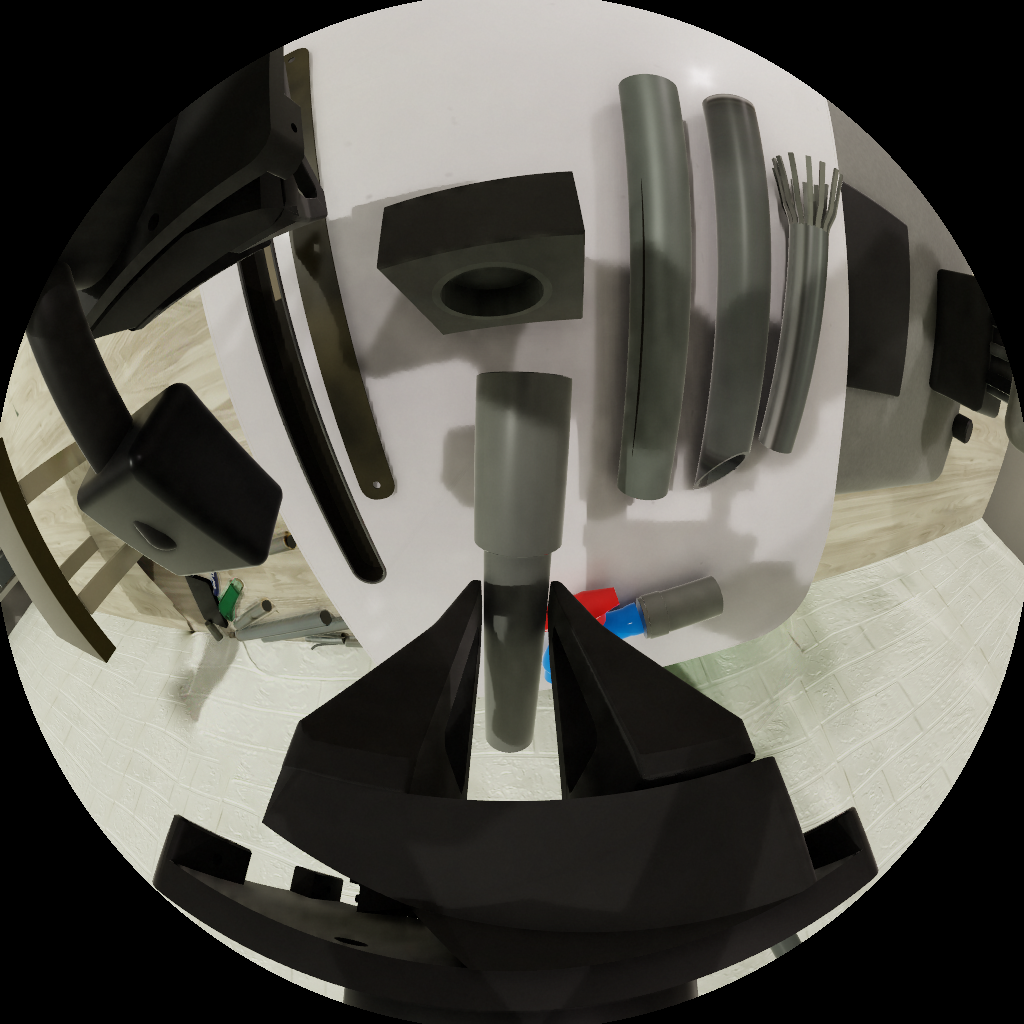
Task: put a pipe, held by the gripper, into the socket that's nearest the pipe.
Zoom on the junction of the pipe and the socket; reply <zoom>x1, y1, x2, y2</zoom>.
<zoom>230, 200, 820, 790</zoom>
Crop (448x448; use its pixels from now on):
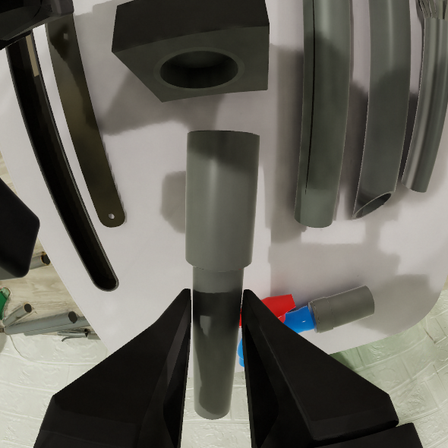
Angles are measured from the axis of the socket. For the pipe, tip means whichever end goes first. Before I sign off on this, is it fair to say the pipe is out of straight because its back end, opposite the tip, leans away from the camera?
Yes
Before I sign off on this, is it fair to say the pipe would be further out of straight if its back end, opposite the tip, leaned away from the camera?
Yes
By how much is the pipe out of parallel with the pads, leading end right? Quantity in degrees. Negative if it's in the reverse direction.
0.8
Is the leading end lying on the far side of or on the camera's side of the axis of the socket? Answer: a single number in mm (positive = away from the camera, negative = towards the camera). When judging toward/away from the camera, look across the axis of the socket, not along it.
-0.4
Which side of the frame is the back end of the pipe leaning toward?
Left
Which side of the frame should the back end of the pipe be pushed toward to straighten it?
Right
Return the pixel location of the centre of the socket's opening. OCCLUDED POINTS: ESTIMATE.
(199, 71)
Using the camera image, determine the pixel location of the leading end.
(223, 134)
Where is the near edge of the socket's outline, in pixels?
(196, 51)
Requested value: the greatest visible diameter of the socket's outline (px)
78 px
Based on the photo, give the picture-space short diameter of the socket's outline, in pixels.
37 px
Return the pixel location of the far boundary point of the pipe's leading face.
(223, 136)
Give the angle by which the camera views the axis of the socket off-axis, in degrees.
60.0°
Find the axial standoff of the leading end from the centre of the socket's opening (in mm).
27.3 mm
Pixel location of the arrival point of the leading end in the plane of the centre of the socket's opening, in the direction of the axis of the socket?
(219, 70)
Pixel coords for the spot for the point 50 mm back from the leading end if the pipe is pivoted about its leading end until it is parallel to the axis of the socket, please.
(231, 270)
